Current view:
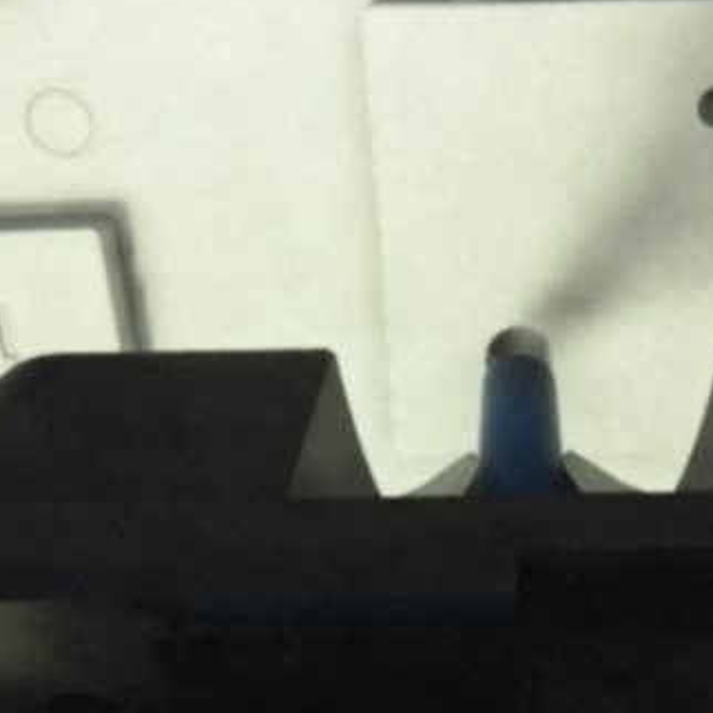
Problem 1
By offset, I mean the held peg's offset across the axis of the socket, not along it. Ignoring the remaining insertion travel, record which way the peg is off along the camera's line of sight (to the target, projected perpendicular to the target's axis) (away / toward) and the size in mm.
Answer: Toward, 1.9 mm

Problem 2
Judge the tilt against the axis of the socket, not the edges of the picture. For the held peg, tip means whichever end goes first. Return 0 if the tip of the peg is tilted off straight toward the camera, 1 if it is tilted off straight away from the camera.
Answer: 0

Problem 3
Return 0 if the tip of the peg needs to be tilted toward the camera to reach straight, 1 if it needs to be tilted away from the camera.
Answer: 1
